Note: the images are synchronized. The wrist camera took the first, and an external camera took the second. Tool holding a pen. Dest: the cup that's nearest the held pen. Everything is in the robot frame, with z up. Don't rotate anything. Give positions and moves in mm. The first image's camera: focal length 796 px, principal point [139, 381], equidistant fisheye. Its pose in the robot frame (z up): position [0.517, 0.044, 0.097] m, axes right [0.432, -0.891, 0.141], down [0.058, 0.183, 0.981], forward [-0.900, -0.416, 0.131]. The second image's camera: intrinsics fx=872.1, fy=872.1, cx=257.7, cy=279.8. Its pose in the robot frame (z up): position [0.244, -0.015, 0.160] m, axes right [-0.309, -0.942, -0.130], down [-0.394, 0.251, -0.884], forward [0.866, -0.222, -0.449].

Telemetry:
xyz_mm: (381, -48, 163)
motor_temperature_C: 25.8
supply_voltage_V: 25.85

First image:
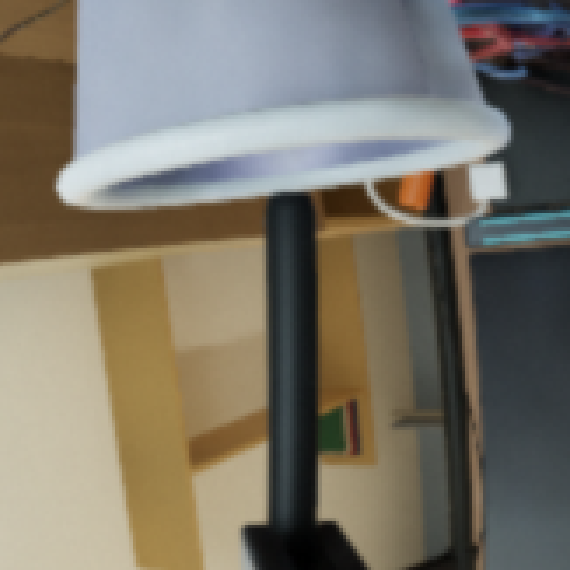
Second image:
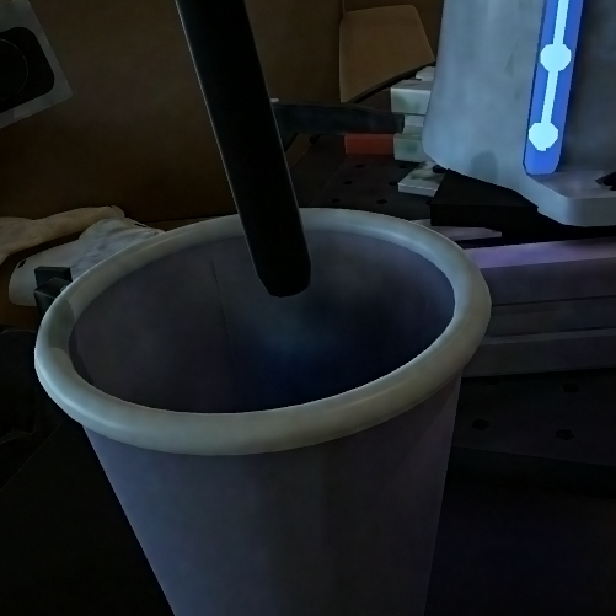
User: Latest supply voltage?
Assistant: 25.85 V

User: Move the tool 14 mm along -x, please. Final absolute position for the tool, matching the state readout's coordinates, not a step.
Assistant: (367, -48, 163)
